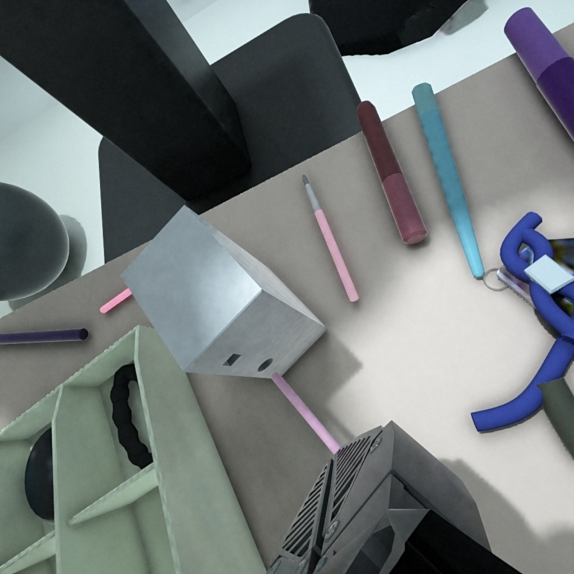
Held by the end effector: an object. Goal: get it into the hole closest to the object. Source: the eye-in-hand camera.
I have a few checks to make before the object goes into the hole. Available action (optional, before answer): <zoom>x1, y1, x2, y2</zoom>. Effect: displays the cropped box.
<zoom>240, 330, 340, 430</zoom>
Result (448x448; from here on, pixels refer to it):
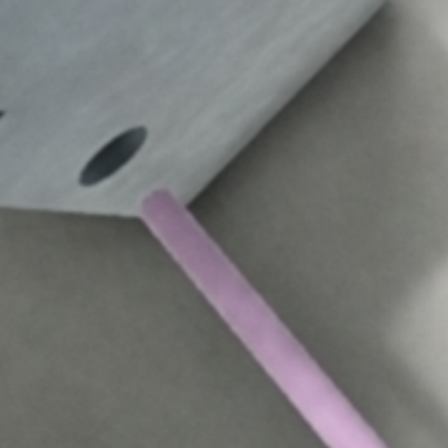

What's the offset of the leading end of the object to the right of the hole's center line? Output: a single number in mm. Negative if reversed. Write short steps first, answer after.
Leading end at (151, 199), hole at (113, 156)
Gap along the axis ≈ 6.8 mm
Pushed straight in, it lands at (117, 156)
Its miss has a component of 3.5 px right
Scale that way ≈ 8.63 px/mm
Offset = 3.5 / 8.63 = 0.4 mm
Answer: 0.4

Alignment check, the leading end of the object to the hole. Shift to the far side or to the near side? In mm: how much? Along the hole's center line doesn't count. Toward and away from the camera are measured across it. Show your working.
Leading end at (151, 199), hole at (113, 156)
Gap along the axis ≈ 6.8 mm
Pushed straight in, it lands at (117, 156)
Its miss has a component of 2.1 px to the far side
Scale that way ≈ 2.82 px/mm
Offset = 2.1 / 2.82 = 0.7 mm
Answer: Near side, 0.7 mm

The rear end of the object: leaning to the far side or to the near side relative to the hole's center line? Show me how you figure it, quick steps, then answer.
If it were straight, the object would be seen about 73° from end-on
It's seen about 62° from end-on
Its rear end leans 73 - 62 = 11° to the near side, so its leading end points to the far side
Answer: Near side

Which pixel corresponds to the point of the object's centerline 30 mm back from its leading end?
(316, 396)

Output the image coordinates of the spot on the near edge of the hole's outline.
(104, 145)

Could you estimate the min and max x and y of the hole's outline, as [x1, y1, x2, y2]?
[78, 125, 147, 187]

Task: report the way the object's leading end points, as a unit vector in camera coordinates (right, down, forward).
[-0.60, -0.54, 0.59]
